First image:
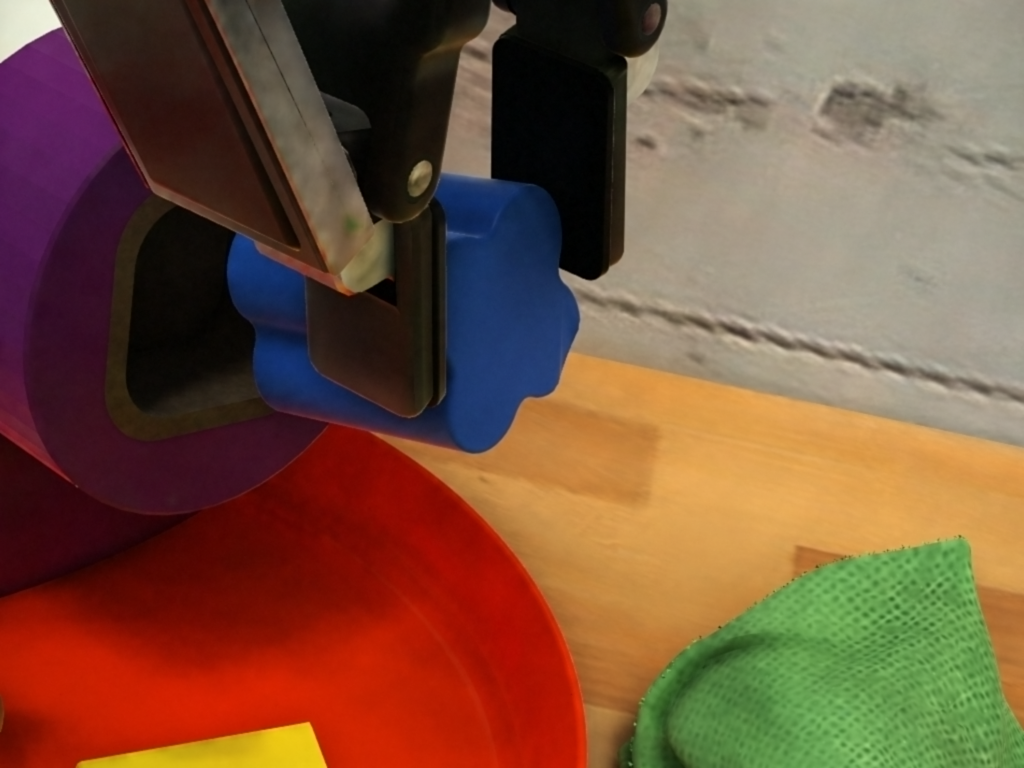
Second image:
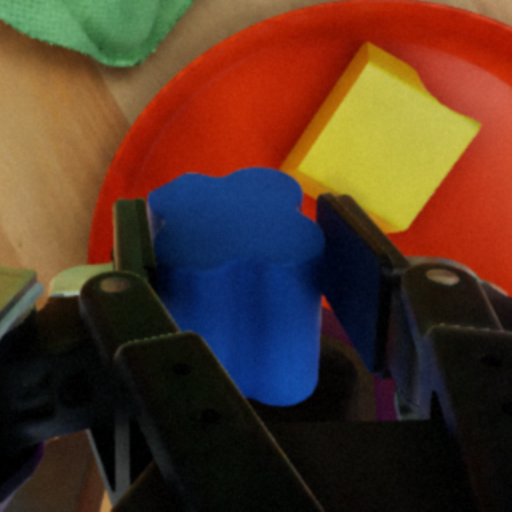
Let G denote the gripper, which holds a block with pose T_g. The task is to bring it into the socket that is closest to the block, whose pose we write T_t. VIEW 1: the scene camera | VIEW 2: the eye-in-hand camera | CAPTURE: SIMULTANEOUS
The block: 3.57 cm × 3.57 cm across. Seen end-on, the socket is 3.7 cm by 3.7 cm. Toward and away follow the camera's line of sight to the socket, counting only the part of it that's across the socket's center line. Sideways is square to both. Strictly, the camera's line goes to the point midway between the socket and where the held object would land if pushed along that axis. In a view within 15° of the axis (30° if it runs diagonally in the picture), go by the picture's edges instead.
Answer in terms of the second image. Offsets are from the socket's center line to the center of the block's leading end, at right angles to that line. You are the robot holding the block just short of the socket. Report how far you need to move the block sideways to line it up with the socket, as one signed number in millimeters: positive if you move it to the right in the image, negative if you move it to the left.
+12.4 mm

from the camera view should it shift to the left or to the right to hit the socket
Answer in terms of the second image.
to the right

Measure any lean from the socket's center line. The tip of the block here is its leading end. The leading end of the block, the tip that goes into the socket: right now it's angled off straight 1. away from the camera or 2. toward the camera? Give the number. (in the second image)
1

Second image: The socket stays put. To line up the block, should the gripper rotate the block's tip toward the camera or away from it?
Rotate the tip 11° toward the camera.

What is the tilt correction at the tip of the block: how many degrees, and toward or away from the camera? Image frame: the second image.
11° toward the camera

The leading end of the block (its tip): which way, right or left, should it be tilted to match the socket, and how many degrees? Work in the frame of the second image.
Left, 9°

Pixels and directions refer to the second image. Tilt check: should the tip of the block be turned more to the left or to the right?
left

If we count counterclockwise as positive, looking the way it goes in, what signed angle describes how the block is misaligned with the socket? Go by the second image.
19°
